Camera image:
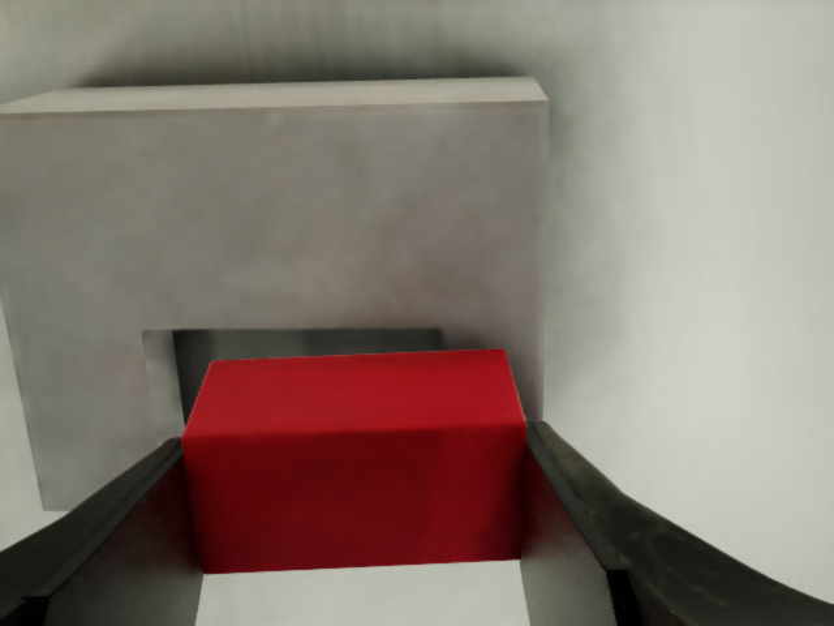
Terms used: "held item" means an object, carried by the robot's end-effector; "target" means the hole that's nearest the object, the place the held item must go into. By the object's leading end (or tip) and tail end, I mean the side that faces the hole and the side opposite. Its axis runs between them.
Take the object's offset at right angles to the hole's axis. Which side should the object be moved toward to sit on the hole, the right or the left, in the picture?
left

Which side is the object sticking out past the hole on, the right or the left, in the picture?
right

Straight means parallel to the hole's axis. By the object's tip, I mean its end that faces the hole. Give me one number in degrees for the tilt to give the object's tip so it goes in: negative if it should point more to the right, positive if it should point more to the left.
-6°

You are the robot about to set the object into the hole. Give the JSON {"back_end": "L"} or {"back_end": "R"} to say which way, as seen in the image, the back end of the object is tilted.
{"back_end": "R"}

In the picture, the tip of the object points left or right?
left
